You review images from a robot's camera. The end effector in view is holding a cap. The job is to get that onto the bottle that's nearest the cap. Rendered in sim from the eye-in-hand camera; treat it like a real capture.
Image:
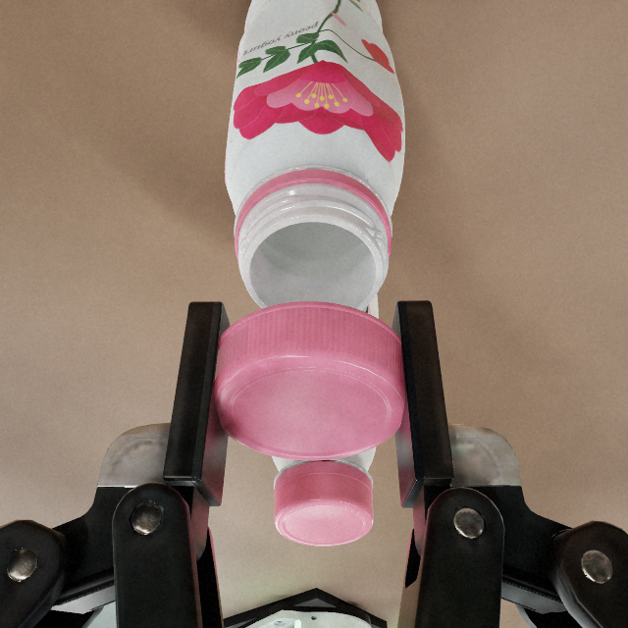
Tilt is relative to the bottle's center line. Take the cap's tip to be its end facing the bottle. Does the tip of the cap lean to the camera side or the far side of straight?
It leans to the camera side, by 5°.

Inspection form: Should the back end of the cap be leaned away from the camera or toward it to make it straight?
The back end should be leaned 5° toward the camera.

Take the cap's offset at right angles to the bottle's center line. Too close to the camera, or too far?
Too far.

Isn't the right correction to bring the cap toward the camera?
Yes
